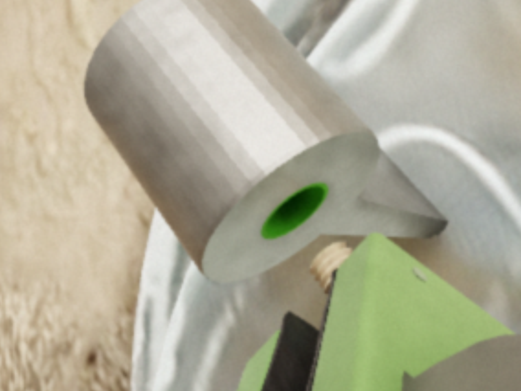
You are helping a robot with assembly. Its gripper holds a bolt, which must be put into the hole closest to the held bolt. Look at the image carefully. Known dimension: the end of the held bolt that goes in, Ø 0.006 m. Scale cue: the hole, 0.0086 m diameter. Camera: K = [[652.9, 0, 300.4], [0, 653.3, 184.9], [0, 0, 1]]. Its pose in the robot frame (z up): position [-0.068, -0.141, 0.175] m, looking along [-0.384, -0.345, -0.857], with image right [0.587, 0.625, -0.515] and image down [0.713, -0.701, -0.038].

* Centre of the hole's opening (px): [295, 211]
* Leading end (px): [327, 255]
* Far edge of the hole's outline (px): [303, 221]
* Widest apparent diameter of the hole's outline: 72 px
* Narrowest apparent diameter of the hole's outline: 26 px
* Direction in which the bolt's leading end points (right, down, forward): [-0.57, -0.70, 0.43]
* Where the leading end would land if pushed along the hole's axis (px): [301, 222]

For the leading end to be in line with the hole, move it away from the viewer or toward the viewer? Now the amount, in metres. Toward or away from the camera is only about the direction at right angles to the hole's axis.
0.004 m toward

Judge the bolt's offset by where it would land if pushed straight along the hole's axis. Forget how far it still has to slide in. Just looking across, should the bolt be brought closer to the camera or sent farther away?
closer

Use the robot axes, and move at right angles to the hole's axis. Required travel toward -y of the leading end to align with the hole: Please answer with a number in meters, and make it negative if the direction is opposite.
-0.002

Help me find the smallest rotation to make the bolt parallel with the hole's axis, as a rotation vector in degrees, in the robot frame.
[0, 3, -1]

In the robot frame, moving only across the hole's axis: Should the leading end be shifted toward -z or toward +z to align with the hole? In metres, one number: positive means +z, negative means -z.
+0.004

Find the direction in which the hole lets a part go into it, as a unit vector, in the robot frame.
[-1.00, 0.00, 0.00]

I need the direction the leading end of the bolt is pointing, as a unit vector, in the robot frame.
[-1.00, -0.01, -0.05]
